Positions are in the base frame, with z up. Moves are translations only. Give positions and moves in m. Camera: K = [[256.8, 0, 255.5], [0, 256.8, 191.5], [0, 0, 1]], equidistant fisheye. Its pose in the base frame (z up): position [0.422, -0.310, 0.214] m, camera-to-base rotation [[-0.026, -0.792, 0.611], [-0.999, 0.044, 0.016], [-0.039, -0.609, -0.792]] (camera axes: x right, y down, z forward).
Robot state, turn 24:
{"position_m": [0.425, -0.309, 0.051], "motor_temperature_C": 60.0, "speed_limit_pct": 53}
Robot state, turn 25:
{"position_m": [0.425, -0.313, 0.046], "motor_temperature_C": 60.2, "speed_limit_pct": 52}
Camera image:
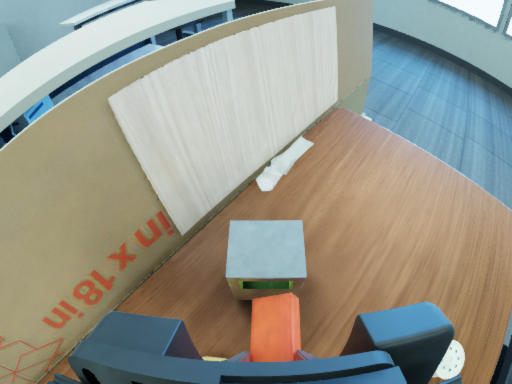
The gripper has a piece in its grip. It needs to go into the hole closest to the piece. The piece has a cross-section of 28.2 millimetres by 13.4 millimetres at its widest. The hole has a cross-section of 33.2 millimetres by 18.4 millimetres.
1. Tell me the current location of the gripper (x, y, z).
[0.425, -0.313, 0.046]

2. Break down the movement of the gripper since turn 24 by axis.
[0.000, -0.004, -0.005]
